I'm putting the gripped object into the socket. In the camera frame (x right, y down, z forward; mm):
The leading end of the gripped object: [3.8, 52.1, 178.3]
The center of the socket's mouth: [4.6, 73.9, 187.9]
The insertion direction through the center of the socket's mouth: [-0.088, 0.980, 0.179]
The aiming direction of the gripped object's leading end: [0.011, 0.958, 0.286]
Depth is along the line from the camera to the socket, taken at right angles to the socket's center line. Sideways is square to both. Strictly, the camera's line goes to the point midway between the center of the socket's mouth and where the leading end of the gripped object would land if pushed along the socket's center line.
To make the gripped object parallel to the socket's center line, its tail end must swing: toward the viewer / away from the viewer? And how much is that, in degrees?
Away, 6.7 degrees
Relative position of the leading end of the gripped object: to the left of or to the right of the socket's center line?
Left
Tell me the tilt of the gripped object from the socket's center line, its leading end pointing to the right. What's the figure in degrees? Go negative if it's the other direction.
5.1
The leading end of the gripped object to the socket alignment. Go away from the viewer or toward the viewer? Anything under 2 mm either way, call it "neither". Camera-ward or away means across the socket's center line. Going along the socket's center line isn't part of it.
Away
